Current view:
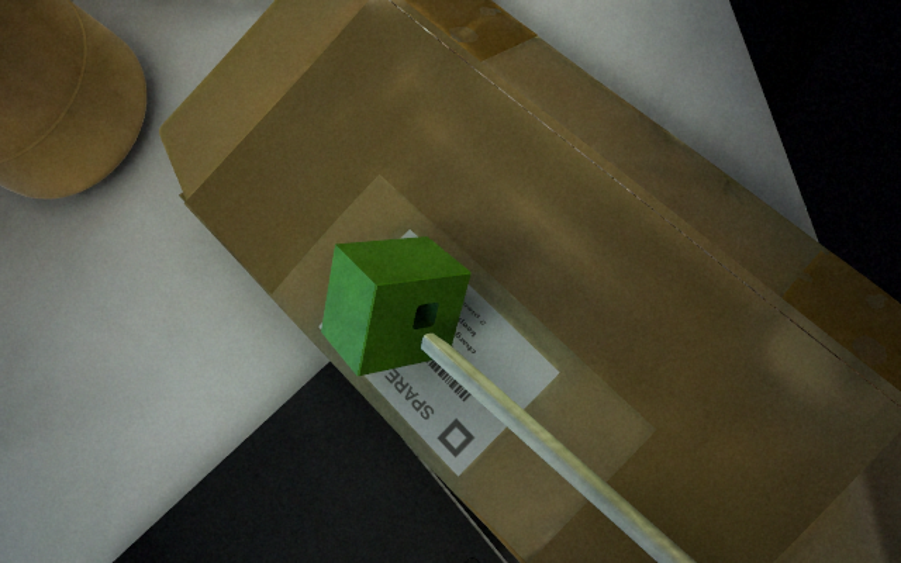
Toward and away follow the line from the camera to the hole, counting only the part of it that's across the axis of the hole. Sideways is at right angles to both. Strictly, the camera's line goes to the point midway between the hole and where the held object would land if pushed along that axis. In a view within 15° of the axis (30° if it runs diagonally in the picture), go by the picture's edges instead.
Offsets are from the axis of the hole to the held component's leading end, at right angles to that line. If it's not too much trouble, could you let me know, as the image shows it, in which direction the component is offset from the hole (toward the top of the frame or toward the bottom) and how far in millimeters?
Toward the bottom of the frame, 4.8 mm

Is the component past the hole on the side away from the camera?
No

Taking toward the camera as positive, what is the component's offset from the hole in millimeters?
1.9 mm

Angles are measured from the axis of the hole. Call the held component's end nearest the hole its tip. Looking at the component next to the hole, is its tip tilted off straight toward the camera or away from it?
Its tip is tilted off toward the camera.

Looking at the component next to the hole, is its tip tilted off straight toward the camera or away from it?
Its tip is tilted off toward the camera.

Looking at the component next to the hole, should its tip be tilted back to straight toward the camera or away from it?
Its tip should be tilted back away from the camera.
